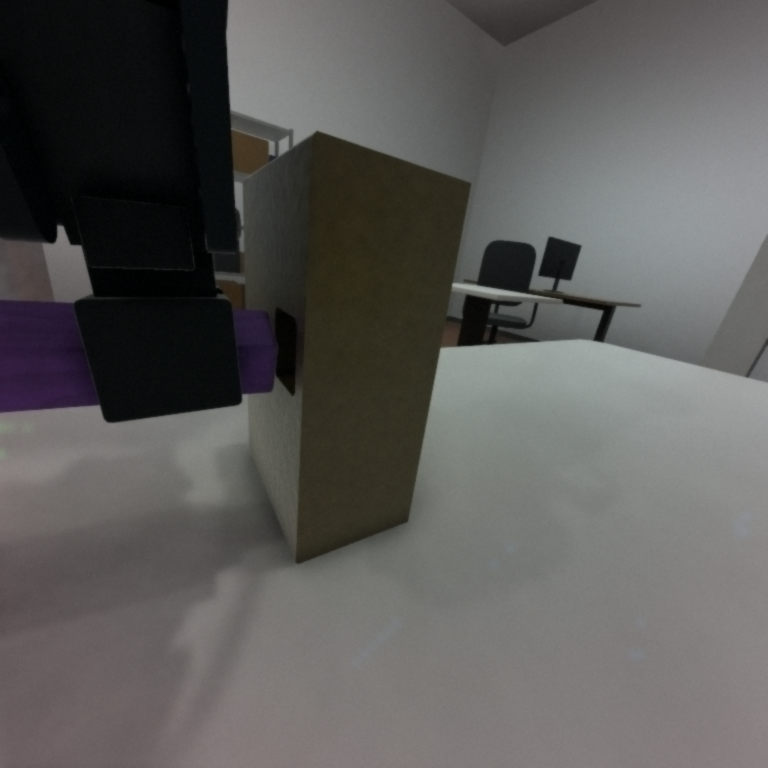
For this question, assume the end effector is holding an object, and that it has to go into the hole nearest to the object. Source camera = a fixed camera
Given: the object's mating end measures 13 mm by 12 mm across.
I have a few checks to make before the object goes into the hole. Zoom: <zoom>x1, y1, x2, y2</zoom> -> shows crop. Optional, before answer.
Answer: <zoom>0, 170, 450, 620</zoom>
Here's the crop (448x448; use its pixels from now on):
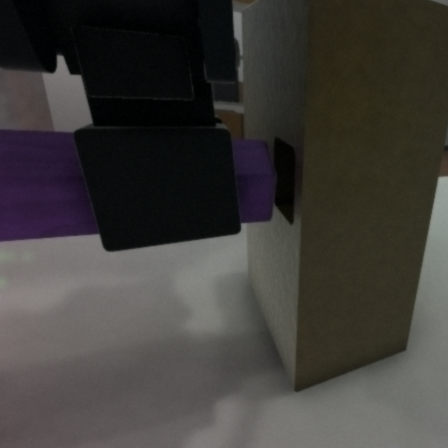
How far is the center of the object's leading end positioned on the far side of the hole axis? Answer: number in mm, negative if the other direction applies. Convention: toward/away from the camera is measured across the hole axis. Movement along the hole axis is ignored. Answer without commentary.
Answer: +0.2
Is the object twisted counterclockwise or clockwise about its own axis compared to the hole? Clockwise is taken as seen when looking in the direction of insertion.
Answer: clockwise
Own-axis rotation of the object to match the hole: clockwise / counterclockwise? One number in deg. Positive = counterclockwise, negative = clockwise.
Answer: +24.4
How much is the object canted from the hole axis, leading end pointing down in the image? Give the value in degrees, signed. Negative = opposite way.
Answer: +0.9
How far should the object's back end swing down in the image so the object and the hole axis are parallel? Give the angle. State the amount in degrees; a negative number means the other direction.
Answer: +0.9
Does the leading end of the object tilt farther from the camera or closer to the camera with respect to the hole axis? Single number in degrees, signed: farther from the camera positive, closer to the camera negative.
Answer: -3.5
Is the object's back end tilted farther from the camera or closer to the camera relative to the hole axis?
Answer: farther
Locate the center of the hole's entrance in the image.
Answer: (283, 179)
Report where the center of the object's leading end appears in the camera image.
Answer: (269, 181)
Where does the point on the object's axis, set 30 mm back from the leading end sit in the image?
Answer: (74, 184)
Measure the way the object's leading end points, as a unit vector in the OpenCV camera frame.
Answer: [0.87, -0.07, 0.48]
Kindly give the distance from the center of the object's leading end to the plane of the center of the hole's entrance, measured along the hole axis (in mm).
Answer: 2.7 mm
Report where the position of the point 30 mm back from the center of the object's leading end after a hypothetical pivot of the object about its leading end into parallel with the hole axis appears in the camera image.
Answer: (71, 188)
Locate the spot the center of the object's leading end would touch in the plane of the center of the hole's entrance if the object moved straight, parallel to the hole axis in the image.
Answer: (283, 180)
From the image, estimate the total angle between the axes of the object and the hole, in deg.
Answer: 3.6°
